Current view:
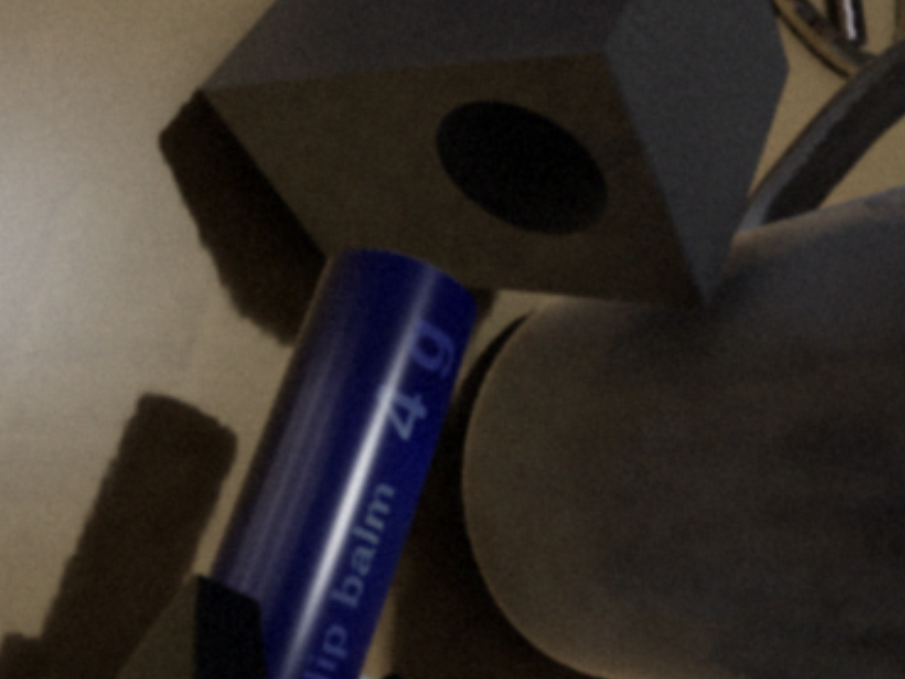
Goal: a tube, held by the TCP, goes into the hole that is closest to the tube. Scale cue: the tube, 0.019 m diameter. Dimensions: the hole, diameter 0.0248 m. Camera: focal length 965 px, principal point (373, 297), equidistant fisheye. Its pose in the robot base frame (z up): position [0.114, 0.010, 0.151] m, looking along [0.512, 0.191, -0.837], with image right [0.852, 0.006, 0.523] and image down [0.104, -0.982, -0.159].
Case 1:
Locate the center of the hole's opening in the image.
(519, 171)
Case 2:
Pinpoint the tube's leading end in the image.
(401, 288)
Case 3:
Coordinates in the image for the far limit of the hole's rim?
(492, 215)
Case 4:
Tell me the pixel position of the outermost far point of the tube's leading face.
(386, 316)
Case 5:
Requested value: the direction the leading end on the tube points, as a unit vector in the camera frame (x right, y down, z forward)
[0.31, -0.86, 0.41]
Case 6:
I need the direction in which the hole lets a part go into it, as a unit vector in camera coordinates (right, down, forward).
[0.47, -0.76, 0.44]
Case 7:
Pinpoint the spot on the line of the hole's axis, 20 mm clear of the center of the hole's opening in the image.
(455, 285)
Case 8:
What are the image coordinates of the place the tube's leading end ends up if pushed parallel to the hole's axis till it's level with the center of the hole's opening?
(486, 146)
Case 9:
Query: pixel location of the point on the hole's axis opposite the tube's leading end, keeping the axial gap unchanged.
(438, 314)
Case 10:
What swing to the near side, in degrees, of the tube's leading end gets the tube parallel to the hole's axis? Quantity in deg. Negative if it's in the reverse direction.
-2
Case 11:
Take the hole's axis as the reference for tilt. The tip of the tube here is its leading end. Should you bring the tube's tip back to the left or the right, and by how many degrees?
The right, 11°
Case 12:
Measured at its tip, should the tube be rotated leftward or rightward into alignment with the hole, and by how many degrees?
Rightward, 11°
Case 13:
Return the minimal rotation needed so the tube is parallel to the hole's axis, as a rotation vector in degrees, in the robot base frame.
[2, -1, -11]
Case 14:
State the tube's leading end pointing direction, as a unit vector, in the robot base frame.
[0.38, 0.92, -0.04]
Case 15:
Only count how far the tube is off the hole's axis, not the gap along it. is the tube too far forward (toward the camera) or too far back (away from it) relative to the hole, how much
too far forward, 1.1 mm
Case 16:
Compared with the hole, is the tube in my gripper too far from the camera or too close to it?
It's too close to the camera.
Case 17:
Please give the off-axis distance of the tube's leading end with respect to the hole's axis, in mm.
5.5 mm
